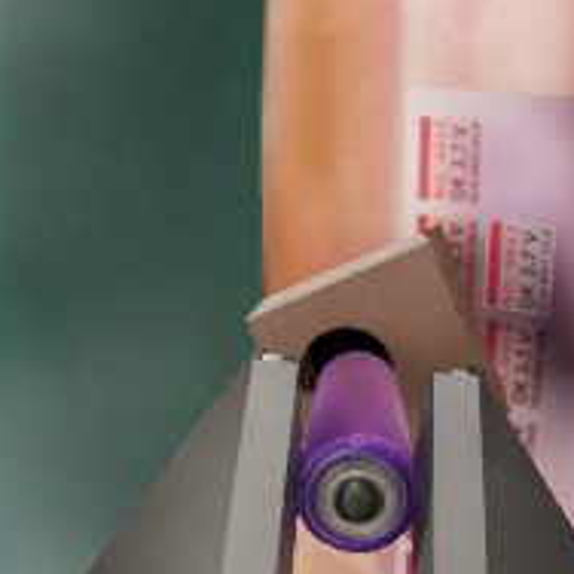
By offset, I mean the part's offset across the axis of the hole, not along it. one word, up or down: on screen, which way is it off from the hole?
down

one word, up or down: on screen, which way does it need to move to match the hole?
up

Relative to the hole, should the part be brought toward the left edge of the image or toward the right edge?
It should be brought toward the left edge.

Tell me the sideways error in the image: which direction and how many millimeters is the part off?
Right, 2.6 mm

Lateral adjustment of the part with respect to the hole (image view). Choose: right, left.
Left
